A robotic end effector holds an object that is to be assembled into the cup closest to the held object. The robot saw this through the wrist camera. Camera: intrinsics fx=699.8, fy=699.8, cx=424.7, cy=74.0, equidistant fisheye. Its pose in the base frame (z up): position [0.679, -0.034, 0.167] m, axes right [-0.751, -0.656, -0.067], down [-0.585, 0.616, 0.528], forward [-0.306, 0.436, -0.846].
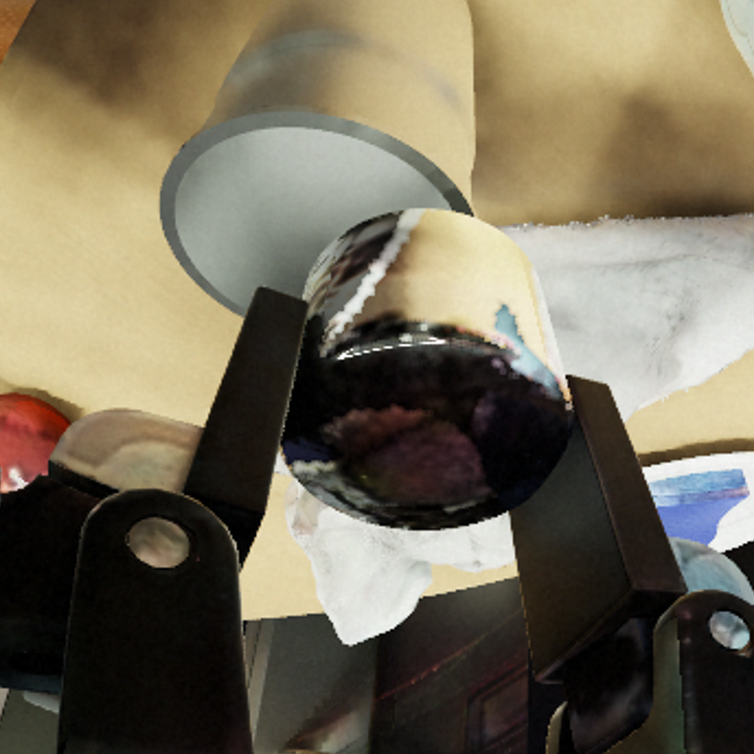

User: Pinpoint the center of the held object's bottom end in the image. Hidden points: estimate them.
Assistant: (423, 312)
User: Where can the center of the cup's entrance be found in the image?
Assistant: (315, 244)
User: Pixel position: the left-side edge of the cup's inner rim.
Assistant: (175, 215)
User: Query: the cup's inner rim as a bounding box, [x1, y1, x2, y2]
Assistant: [175, 125, 463, 333]
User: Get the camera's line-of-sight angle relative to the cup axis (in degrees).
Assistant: 48°
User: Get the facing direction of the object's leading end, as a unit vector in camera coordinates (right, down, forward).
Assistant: [0.00, -0.27, 0.96]
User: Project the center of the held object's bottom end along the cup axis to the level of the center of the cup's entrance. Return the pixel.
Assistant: (428, 248)
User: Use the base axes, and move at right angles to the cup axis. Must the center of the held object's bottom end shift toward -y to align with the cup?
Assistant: No
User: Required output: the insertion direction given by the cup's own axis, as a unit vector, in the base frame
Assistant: [0.00, 0.00, -1.00]
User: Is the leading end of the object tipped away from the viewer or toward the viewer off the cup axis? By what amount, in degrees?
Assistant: Away, 17°
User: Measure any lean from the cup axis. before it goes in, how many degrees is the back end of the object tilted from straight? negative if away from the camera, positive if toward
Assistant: +17°
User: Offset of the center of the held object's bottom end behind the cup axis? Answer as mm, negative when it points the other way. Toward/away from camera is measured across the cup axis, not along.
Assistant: -4.0
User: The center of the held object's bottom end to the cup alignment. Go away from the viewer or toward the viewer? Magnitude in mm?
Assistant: Away, 4.0 mm
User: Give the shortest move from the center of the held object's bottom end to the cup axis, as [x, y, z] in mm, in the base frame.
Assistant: [14.5, 13.6, 0.0]
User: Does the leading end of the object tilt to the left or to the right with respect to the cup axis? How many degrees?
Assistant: Left, 1°
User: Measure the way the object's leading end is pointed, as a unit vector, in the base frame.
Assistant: [-0.14, 0.25, -0.96]
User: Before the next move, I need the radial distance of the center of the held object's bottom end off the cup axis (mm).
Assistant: 19.8 mm
